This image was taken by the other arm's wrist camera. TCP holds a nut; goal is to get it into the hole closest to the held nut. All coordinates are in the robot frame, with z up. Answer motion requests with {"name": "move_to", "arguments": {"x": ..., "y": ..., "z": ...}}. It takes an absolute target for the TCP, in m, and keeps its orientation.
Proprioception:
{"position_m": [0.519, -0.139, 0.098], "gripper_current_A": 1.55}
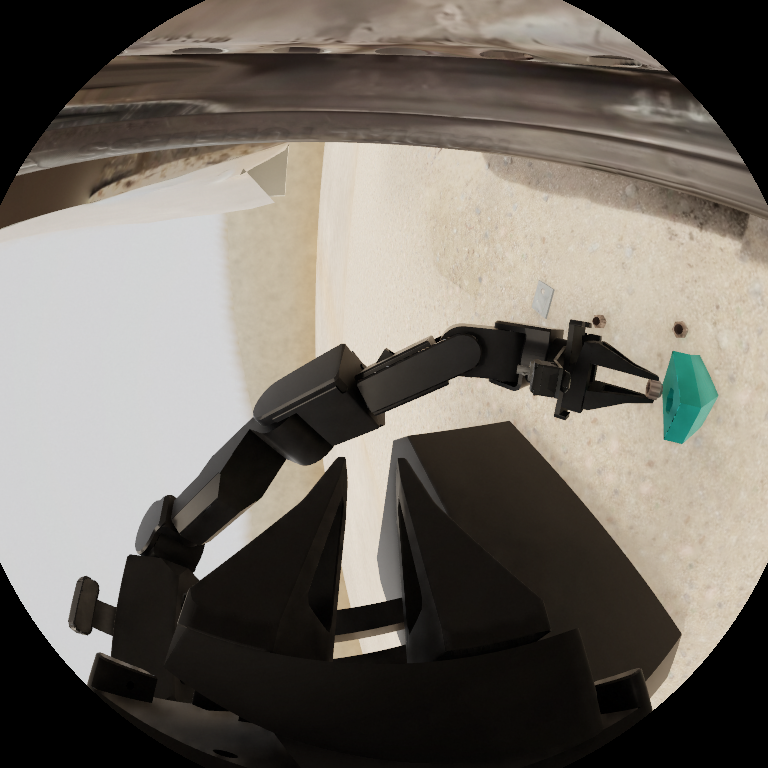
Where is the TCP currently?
[0.519, -0.139, 0.098]
